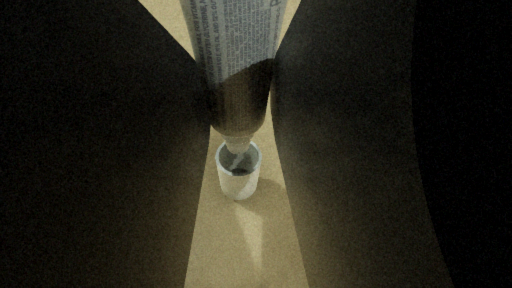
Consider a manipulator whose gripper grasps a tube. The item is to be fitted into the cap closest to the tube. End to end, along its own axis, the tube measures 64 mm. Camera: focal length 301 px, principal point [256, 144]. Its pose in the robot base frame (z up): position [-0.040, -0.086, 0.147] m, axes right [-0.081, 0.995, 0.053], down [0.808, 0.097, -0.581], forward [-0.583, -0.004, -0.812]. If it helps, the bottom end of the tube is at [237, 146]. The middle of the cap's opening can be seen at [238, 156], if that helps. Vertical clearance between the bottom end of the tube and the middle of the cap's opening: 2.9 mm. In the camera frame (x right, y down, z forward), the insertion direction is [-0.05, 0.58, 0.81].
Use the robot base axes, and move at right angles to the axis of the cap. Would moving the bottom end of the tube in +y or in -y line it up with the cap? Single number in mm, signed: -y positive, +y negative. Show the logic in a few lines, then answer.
Move right ≈ 0.3 mm, along [-0.11, 0.99, 0.00]
Move away from the camera ≈ -1.8 mm, along [-0.99, -0.11, 0.00]
y: 0.3 × 0.99 + -1.8 × -0.11 = 0.5 mm
Final answer: -0.5

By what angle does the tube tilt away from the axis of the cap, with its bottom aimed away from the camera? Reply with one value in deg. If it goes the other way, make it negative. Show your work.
Bottom at [237, 146]
30 mm back along its center line: [236, 76]
If it were straight, that would be at [238, 74]
The difference has a component of 2.2 px towards the camera
At about 2.86 px/mm, that's 2.2 / 2.86 = 0.8 mm
Its rear end leans asin(0.8 / 30) = 2° that way, so its bottom points away from the camera
Final answer: 2

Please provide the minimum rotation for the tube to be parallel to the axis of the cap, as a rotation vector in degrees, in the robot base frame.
[-1, -2, 0]

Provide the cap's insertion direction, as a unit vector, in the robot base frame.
[0.00, 0.00, -1.00]

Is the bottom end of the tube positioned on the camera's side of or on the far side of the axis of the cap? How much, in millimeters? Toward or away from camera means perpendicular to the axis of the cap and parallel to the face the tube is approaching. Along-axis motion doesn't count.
1.8 mm to the far side

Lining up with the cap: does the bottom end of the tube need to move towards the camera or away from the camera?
towards

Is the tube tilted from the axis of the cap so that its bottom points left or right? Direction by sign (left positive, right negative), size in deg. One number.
-1

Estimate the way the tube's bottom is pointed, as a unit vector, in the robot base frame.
[-0.03, 0.01, -1.00]

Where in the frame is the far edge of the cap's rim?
[238, 140]

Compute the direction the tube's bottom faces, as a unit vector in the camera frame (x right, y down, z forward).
[-0.04, 0.56, 0.83]

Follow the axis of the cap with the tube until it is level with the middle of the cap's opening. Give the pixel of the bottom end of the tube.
[237, 151]

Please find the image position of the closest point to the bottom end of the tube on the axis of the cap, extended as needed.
[238, 151]
